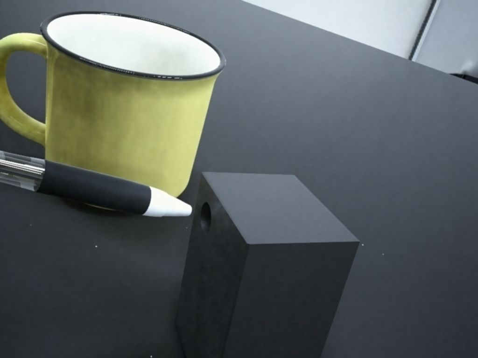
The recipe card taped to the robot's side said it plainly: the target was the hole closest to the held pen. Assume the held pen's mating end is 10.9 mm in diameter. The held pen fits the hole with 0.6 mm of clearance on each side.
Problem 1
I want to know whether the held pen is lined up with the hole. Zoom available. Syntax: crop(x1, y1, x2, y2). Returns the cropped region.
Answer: crop(80, 140, 220, 280)
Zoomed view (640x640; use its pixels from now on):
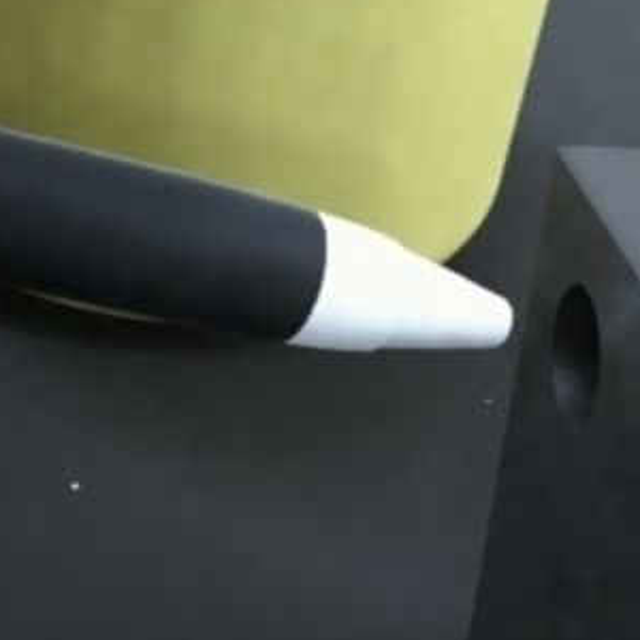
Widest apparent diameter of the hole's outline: 147 px
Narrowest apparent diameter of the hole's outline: 48 px
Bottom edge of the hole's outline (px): [575, 430]
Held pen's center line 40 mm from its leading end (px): [17, 210]
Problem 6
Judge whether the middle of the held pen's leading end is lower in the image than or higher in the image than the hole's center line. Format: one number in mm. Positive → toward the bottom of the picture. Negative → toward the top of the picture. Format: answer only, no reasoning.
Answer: -3
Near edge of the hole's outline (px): [600, 357]
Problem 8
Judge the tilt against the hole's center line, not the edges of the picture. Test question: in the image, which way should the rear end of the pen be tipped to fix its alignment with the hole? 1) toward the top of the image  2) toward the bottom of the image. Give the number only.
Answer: 2
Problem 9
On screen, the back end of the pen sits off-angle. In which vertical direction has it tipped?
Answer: Up
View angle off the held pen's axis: 60.8°
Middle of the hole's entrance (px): [575, 356]
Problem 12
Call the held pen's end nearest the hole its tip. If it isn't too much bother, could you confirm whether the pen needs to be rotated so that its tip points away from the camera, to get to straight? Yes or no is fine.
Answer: No
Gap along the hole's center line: 7 mm
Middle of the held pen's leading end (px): [500, 324]
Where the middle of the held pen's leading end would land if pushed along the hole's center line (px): [578, 324]
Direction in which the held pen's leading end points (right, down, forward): [0.80, 0.24, 0.56]
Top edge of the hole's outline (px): [575, 282]
